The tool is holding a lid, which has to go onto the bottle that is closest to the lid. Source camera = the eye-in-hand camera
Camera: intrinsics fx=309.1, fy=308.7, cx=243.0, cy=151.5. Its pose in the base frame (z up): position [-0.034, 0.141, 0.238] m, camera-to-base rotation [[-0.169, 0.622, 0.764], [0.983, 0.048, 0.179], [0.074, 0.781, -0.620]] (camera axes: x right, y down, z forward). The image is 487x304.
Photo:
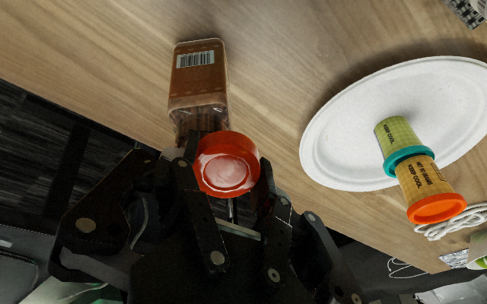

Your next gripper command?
Tilt the lid's tail end 16.6 deg away from the camera, pivoting on its leading end. Shift the lid 15.8 mm left. Then slide it straight on.

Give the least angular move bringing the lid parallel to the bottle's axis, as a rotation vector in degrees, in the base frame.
[-3, 16, 0]

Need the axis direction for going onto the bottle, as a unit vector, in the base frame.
[0.00, 0.00, -1.00]

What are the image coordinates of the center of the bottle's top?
[202, 148]

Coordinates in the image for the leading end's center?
[225, 158]

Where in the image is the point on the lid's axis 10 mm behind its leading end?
[225, 167]

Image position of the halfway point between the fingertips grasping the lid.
[224, 153]

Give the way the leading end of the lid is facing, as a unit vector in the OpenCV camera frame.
[-0.06, -0.57, 0.82]

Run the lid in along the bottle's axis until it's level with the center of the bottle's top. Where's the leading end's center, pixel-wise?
[225, 148]

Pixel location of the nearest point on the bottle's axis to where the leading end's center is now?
[201, 159]

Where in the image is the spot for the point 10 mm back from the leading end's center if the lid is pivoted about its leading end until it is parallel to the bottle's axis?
[226, 170]
